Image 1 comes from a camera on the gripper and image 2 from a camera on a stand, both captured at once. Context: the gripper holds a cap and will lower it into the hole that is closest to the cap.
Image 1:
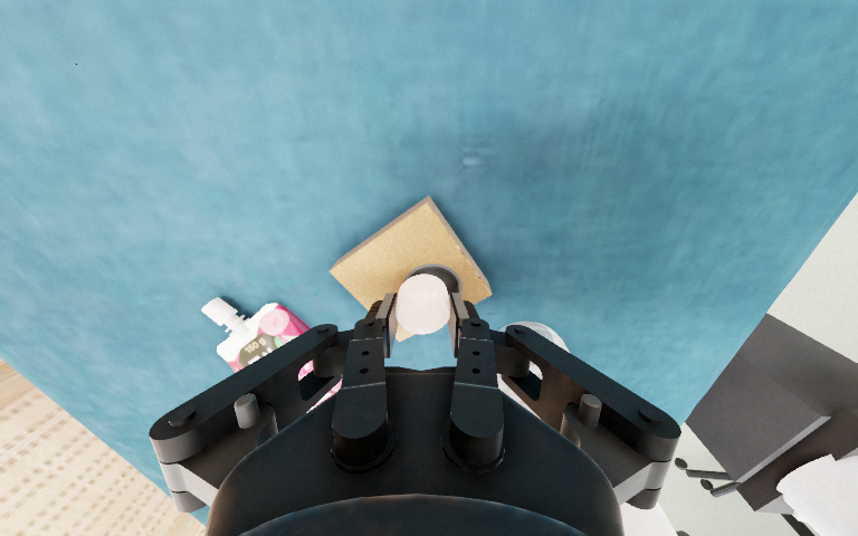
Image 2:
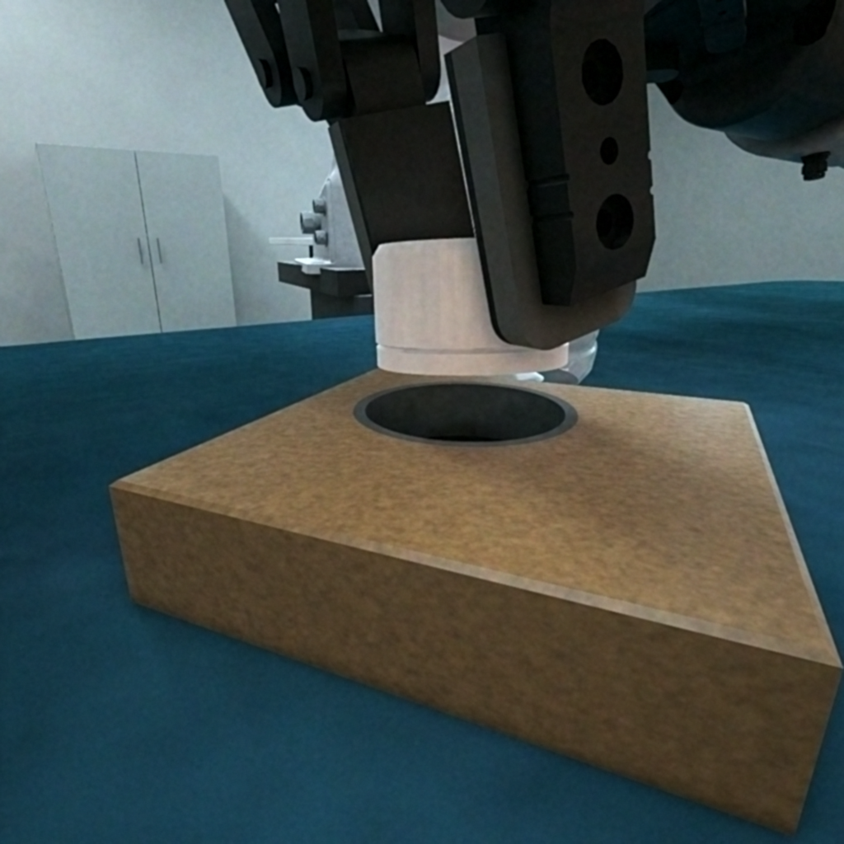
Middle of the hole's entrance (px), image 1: (432, 290)
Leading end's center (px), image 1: (422, 294)
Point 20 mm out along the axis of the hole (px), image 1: (431, 308)
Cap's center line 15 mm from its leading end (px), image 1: (422, 309)
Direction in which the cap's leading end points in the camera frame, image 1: [-0.02, -0.48, 0.87]
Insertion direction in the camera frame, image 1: [0.04, -0.48, 0.88]
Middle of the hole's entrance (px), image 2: (463, 408)
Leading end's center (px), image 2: (471, 364)
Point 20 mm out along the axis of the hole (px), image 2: (466, 301)
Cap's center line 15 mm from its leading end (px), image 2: (470, 275)
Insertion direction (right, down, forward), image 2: [0.00, 0.95, 0.32]
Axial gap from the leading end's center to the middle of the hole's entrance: 9.9 mm
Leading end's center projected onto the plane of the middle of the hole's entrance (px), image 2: (469, 418)
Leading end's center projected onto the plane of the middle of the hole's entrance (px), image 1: (423, 286)
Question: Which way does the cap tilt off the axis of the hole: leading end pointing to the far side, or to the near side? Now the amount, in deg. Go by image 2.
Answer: Near side, 3°
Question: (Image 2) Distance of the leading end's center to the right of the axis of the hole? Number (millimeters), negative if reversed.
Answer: 1.1
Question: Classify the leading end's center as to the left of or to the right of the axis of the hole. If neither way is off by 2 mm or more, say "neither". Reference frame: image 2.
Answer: neither
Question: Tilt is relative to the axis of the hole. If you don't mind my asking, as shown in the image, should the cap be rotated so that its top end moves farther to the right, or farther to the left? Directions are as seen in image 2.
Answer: Its top end should move 2° farther to the right.
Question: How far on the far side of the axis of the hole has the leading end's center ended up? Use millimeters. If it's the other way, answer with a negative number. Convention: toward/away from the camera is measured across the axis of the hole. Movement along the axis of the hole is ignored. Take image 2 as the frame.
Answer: -6.3
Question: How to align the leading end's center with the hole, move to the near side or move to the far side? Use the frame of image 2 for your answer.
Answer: Far side
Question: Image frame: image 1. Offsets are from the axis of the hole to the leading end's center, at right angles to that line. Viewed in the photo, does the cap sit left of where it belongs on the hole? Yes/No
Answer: Yes
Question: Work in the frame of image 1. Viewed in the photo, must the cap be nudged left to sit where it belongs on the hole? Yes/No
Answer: No
